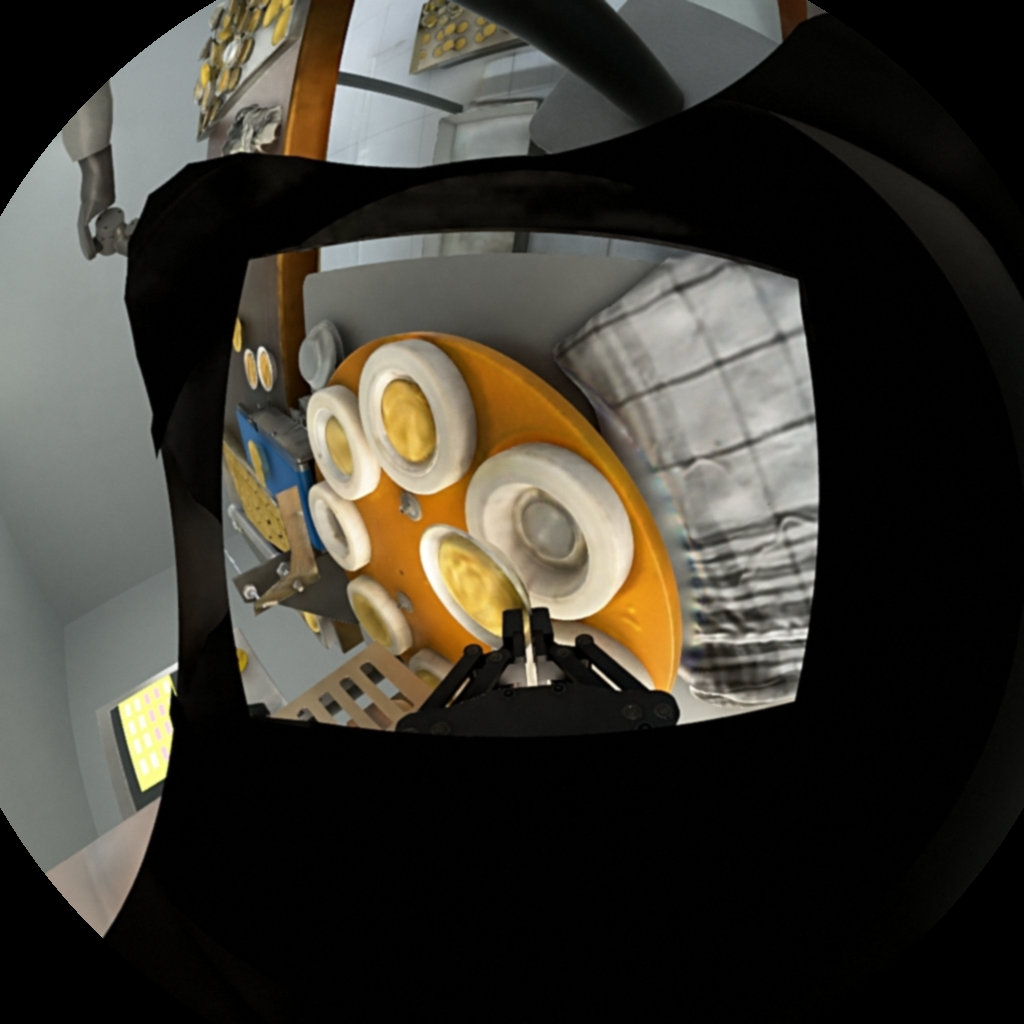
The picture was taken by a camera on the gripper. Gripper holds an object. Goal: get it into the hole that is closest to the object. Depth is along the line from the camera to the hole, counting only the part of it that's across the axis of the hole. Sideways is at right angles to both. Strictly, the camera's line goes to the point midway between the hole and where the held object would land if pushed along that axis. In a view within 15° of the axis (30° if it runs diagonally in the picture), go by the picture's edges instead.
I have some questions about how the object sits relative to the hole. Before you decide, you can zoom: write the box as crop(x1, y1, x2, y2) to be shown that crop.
crop(400, 410, 630, 640)
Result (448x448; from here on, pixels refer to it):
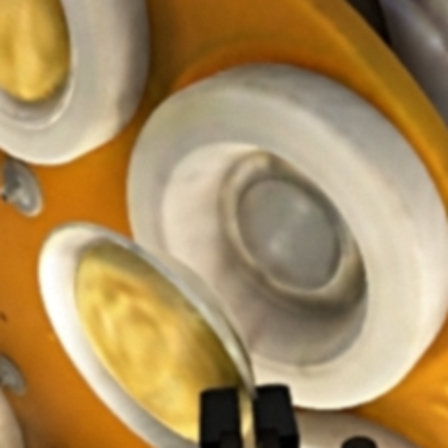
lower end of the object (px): [179, 324]
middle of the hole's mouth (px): [259, 261]
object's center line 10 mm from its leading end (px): [152, 346]
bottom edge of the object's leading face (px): [240, 398]
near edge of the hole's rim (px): [334, 204]
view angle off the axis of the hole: 48 degrees
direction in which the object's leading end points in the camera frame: [0.64, -0.47, 0.61]
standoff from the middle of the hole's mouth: 35 mm
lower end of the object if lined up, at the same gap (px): [178, 321]
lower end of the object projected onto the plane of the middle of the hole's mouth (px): [260, 264]
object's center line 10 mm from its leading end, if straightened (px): [152, 344]

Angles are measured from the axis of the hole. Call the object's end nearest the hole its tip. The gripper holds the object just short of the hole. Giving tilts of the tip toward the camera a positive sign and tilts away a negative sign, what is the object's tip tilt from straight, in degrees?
+5°

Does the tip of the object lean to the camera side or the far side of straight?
It leans to the camera side, by 5°.

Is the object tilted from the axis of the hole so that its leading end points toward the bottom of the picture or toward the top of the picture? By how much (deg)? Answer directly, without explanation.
3 degrees up

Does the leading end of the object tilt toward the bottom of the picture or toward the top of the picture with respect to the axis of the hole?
up
